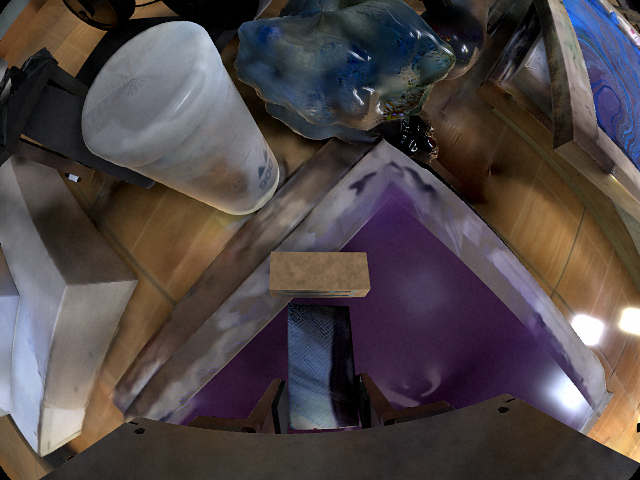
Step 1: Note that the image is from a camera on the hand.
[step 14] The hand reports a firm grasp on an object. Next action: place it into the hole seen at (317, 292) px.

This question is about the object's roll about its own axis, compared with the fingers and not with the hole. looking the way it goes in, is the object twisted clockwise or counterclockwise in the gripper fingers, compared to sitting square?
clockwise
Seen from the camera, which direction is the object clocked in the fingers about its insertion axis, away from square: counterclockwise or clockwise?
clockwise
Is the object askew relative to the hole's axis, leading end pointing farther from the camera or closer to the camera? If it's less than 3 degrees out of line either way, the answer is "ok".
farther
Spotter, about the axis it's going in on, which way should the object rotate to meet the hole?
Counterclockwise
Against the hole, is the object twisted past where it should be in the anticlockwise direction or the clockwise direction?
clockwise
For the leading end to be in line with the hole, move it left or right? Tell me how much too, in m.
0.000 m
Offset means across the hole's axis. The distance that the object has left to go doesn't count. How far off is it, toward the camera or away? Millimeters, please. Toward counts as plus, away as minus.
-17 mm
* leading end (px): (318, 304)
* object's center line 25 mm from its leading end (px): (320, 336)
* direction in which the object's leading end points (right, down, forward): [-0.05, -0.71, 0.70]
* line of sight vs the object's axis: 59 degrees
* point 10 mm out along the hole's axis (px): (318, 306)
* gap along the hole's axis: 0.003 m
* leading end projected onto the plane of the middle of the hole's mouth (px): (318, 299)
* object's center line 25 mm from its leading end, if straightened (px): (320, 338)
